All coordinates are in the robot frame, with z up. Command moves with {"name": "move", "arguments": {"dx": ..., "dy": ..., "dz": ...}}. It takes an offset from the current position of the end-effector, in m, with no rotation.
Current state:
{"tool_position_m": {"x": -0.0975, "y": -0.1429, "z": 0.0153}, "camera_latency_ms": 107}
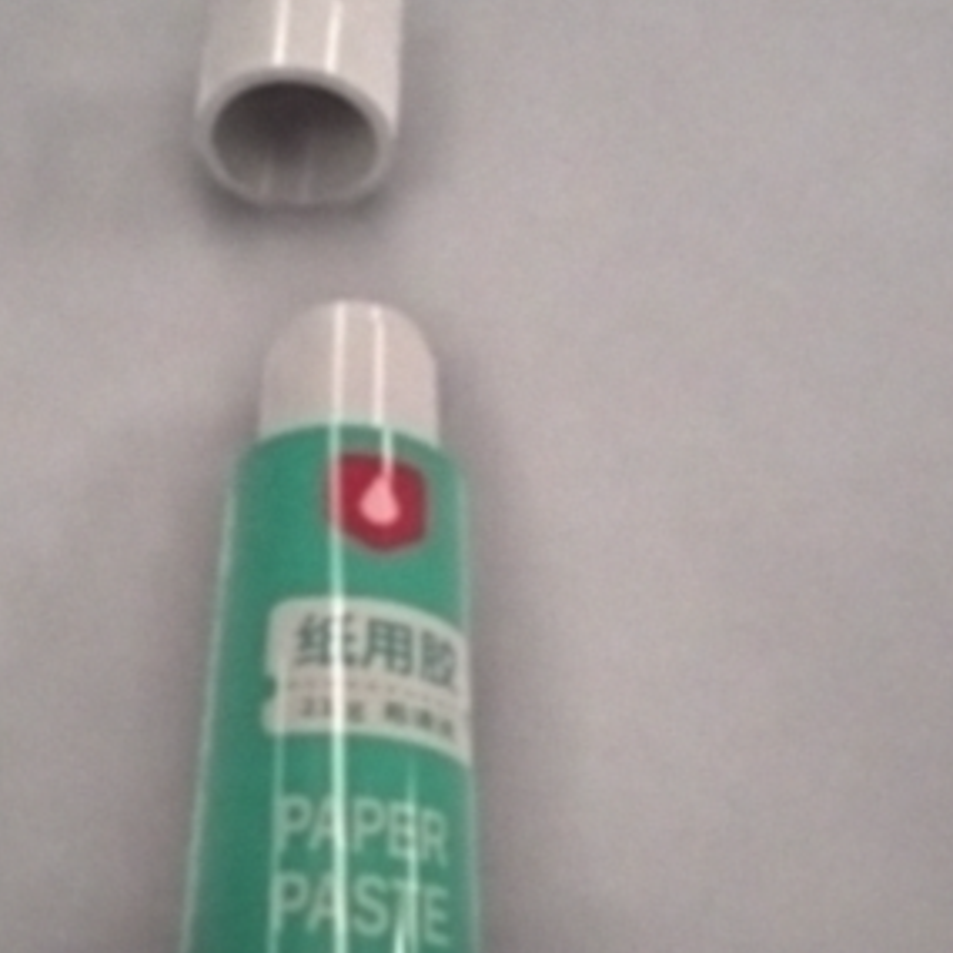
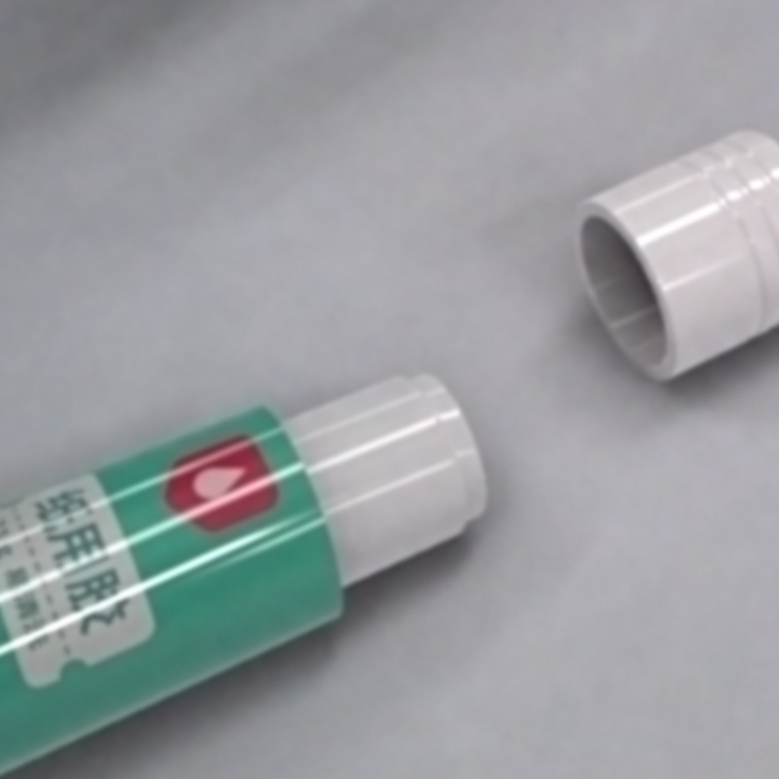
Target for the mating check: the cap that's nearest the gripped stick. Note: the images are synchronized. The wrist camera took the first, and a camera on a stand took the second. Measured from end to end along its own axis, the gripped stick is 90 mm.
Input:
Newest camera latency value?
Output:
107 ms
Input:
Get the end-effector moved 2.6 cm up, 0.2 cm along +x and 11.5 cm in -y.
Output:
{"name": "move", "arguments": {"dx": 0.0020, "dy": -0.1150, "dz": 0.0260}}
